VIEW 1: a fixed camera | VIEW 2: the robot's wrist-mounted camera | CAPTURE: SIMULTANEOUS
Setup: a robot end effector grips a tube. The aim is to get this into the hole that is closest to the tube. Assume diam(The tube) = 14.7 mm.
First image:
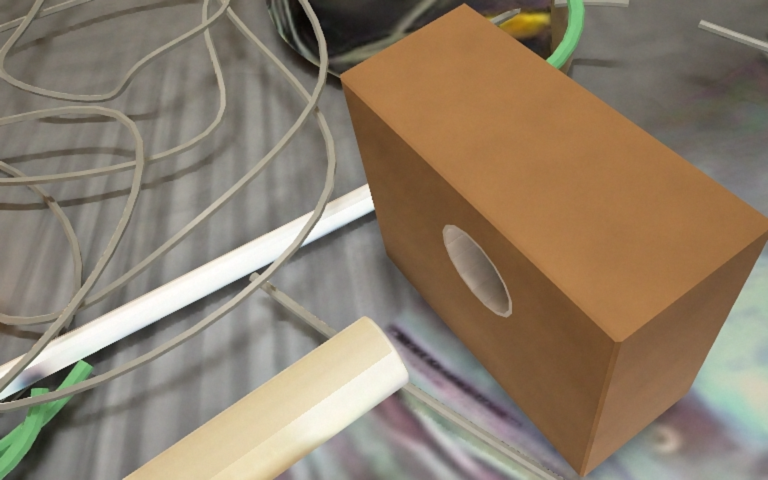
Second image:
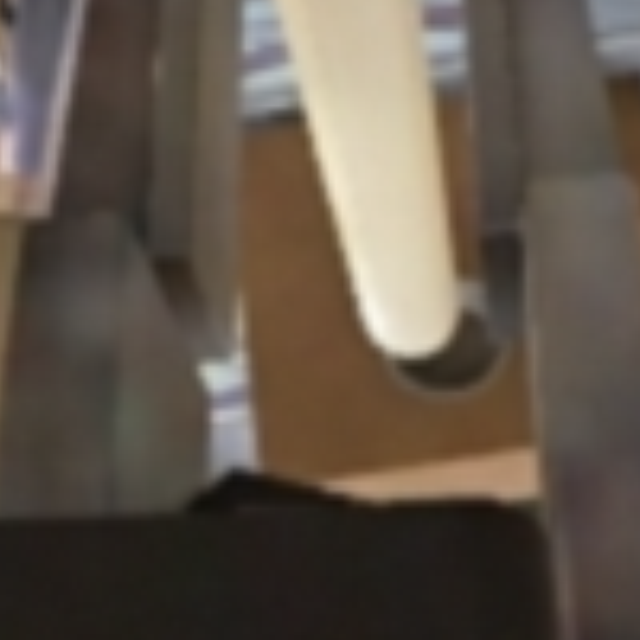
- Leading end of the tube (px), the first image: (388, 347)
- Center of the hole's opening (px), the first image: (476, 271)
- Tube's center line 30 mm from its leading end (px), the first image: (250, 443)
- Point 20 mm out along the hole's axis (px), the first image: (396, 325)
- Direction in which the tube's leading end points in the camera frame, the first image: [0.82, -0.53, 0.23]
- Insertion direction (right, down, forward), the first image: [0.82, -0.53, 0.23]
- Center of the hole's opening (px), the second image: (446, 336)
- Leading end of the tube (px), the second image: (411, 313)
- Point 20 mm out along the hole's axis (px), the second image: (440, 295)
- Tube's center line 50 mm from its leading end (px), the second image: (384, 180)
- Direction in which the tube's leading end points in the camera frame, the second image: [0.05, 0.45, 0.89]
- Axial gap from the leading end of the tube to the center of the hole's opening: 25 mm
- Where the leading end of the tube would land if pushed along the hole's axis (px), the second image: (421, 363)
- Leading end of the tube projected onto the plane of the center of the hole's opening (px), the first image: (491, 276)
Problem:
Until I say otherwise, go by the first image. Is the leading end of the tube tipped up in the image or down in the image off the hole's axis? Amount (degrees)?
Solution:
0°
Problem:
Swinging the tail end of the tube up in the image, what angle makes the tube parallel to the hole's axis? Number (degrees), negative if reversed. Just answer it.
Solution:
0
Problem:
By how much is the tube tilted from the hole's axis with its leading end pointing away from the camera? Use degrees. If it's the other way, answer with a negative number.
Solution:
0
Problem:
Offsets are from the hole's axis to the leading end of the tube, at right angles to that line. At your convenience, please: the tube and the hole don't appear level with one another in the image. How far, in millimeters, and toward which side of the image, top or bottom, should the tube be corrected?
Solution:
Toward the top, 3 mm
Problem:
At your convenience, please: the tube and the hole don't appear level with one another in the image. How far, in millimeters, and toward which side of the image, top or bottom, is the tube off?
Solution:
Toward the bottom, 3 mm
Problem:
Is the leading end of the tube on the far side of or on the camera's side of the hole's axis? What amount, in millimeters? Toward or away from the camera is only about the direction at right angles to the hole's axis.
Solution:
Camera's side, 6 mm
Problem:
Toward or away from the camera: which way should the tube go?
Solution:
Away from the camera
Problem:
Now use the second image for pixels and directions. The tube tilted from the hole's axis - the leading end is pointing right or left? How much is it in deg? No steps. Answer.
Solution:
0°
